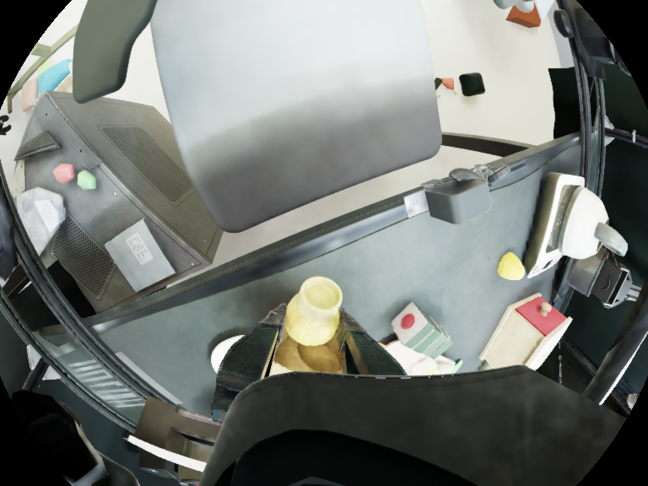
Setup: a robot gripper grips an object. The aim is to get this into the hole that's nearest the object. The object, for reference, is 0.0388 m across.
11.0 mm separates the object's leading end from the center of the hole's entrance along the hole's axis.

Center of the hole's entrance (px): (324, 349)
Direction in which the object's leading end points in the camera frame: [-0.23, 0.72, 0.66]
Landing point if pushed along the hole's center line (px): (306, 330)

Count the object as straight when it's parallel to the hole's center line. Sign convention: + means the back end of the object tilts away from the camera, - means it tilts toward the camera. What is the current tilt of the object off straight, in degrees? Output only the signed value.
-9

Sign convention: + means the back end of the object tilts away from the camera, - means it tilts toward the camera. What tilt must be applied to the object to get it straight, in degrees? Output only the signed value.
+9

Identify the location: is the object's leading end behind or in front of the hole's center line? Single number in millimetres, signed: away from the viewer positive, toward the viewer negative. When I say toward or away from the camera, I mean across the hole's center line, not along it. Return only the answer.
8.3

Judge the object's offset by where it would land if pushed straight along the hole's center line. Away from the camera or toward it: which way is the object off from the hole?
away
